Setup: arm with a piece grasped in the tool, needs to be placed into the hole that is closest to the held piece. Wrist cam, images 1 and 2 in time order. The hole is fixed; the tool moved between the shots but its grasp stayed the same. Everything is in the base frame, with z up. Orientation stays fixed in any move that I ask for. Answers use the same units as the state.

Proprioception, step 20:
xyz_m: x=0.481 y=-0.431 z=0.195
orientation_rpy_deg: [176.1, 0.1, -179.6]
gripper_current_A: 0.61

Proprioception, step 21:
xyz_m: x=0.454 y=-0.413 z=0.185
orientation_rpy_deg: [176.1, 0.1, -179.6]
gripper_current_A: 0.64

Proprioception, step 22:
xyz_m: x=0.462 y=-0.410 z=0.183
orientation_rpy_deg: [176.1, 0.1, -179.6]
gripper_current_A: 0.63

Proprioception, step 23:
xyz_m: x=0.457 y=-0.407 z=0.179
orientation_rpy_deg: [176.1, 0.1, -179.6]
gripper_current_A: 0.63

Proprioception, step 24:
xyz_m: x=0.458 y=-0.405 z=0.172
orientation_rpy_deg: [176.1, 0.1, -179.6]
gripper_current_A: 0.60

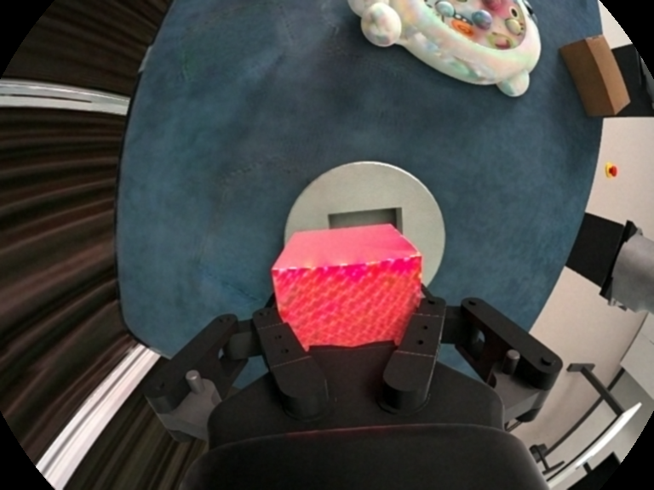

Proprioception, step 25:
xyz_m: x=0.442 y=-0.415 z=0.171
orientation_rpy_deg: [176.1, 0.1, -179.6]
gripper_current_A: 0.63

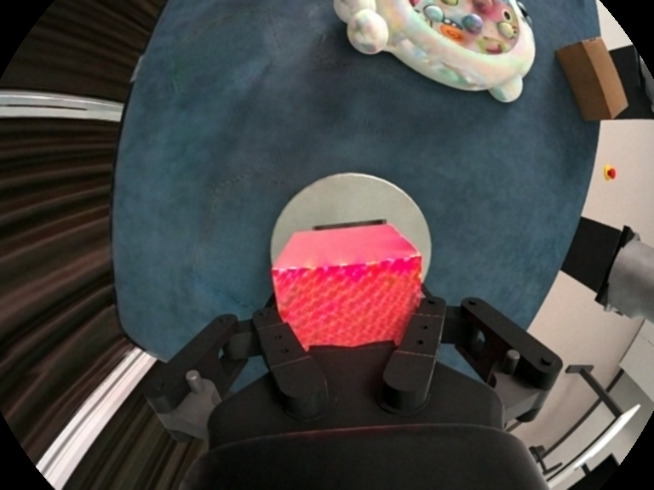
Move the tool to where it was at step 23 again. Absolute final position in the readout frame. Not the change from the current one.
x=0.457 y=-0.407 z=0.179
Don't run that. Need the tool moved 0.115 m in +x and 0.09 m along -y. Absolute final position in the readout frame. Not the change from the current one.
x=0.557 y=-0.505 z=0.171
